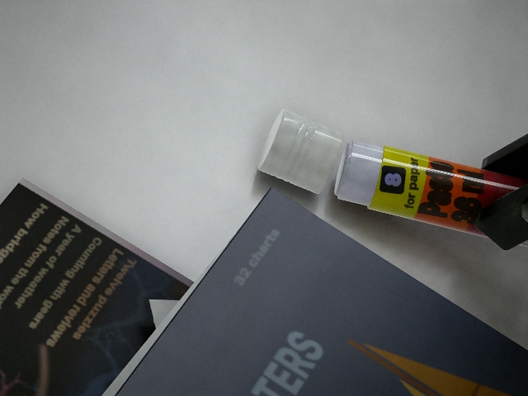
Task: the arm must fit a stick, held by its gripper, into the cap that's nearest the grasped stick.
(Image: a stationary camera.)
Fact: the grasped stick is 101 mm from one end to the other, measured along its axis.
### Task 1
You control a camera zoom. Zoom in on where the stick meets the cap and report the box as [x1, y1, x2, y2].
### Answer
[228, 0, 528, 300]
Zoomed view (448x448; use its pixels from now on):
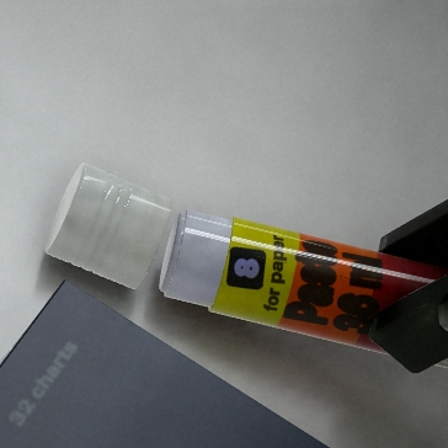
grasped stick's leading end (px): (168, 251)
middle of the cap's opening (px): (152, 244)
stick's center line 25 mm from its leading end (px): (249, 270)
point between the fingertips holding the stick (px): (394, 306)
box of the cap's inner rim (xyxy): [133, 203, 171, 286]
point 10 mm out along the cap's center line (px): (183, 257)
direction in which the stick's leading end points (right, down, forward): [-0.97, -0.24, -0.04]
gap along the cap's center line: 0.5 cm
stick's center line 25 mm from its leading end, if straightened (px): (244, 283)
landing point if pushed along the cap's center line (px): (152, 244)
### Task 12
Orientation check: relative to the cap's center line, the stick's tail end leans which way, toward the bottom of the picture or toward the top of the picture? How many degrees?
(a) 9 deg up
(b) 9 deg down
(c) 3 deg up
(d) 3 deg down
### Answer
a
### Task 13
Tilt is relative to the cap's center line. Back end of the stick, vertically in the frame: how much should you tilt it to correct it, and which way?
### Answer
9°, down
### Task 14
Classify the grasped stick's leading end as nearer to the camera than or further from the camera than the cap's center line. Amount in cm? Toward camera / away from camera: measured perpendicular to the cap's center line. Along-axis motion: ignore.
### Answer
Can't tell exactly from this view: somewhere between 0.4 cm nearer and 0.7 cm further. I'd look again from closer, or from another side.
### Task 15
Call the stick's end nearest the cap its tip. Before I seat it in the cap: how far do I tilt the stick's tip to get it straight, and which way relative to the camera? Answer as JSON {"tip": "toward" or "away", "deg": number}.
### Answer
{"tip": "toward", "deg": 4}
